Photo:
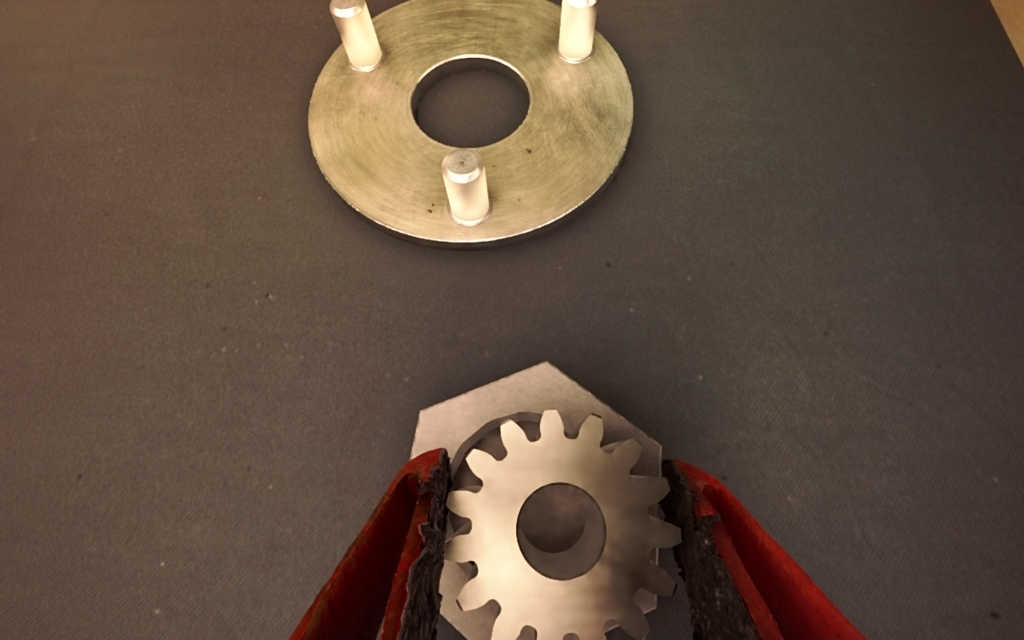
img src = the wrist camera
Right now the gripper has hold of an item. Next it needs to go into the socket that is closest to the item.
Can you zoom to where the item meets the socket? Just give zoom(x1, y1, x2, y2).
zoom(280, 210, 710, 640)
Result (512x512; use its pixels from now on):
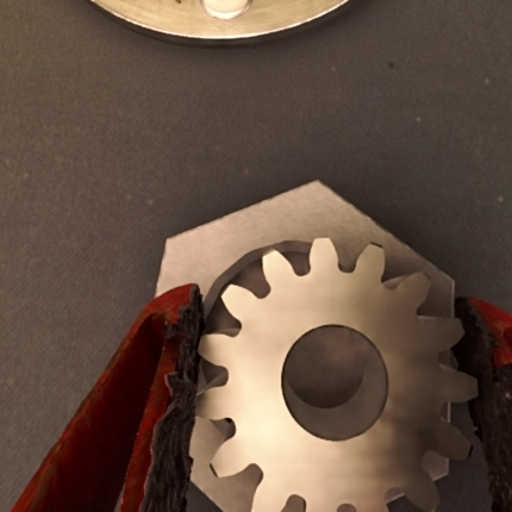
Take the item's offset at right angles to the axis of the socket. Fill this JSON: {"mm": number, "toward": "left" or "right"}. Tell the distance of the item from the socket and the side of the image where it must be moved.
{"mm": 4.9, "toward": "left"}
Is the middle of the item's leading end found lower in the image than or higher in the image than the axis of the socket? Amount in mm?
2.8 mm lower
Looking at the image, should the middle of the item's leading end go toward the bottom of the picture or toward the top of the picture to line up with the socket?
up
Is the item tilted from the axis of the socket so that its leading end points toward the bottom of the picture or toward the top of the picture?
up
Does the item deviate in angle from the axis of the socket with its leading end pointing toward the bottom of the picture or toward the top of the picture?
up
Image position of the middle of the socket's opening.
(297, 348)
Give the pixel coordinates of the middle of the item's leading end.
(324, 364)
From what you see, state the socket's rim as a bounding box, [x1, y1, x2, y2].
[190, 240, 404, 469]
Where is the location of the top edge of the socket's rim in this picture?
(296, 239)
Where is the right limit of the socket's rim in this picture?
(405, 348)
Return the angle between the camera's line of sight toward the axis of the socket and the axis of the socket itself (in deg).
1
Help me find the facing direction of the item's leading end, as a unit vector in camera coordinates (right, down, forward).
[0.02, 0.30, 0.95]
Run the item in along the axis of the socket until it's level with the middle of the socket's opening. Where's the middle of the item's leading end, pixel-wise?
(322, 363)
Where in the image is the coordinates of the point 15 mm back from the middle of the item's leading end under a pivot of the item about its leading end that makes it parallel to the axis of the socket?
(329, 367)
